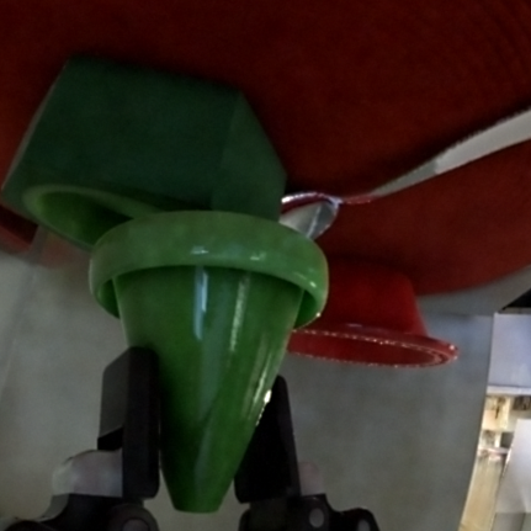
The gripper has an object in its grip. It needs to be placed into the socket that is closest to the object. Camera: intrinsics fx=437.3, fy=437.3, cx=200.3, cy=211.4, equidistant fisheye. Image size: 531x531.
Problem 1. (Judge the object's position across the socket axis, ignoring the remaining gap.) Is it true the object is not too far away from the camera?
Yes

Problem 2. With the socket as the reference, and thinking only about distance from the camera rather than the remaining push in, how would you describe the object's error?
Closer to the camera than the target

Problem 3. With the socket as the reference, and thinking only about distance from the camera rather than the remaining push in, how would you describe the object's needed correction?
Further from the camera

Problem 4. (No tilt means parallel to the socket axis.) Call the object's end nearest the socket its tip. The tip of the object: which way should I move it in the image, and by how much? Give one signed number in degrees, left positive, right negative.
-9°

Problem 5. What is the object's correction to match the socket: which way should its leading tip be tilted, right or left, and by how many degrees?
Right, 9 degrees

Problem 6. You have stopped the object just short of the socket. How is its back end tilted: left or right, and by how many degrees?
Right, 9°

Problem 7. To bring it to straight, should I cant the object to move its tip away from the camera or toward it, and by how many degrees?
Tip toward the camera, 12°

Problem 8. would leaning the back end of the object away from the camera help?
yes

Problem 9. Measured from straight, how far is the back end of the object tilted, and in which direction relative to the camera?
12°, toward the camera

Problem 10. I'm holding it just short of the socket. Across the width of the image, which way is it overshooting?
To the right.

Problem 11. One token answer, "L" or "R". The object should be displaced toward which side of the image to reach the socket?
L

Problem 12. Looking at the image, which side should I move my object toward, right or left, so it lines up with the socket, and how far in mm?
Left, 30 mm
